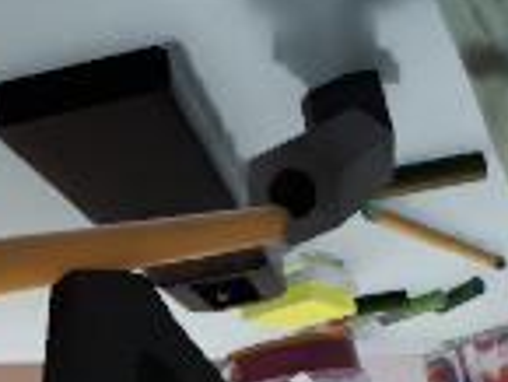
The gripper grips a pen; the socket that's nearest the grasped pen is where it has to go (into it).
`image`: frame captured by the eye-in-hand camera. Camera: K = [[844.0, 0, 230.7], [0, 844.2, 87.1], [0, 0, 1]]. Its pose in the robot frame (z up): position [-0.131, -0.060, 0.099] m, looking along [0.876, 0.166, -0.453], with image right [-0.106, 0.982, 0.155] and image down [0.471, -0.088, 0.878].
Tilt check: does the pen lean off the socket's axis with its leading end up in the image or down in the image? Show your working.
Leading end at [279, 223]
50 mm back along its center line: [115, 248]
If it were straight, that would be at [149, 315]
The difference has a component of 56.7 px up in the image
At about 6.24 px/mm, that's 56.7 / 6.24 = 9.1 mm
Its rear end leans asin(9.1 / 50) = 10° that way, so its leading end points down in the image
So: Down
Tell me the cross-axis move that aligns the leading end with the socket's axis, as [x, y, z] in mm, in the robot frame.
[-1.3, -1.1, -3.3]
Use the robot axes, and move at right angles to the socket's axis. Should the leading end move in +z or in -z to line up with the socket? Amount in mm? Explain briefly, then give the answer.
Move right ≈ -1.6 mm, along [-0.45, 0.80, 0.40]
Move down in the image ≈ -3.3 mm, along [0.60, -0.06, 0.80]
z: -1.6 × 0.4 + -3.3 × 0.8 = -3.3 mm
So: -z, 3.3 mm
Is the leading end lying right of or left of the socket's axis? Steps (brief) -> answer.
Leading end at [279, 223], socket at [291, 193]
Gap along the axis ≈ 10.6 mm
Pushed straight in, it lands at [298, 209]
Its miss has a component of 7.0 px right
Scale that way ≈ 4.36 px/mm
Offset = 7.0 / 4.36 = 1.6 mm
So: Right
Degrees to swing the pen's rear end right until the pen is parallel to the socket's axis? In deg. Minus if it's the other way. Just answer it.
8
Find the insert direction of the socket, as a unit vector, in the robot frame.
[0.66, 0.59, -0.45]
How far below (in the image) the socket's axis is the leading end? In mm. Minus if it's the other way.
3.3
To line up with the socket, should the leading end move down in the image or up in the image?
Up
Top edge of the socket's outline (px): [292, 167]
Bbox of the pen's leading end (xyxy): [263, 204, 295, 241]
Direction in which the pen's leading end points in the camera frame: [0.55, 0.06, 0.83]
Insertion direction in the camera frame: [0.44, -0.14, 0.89]
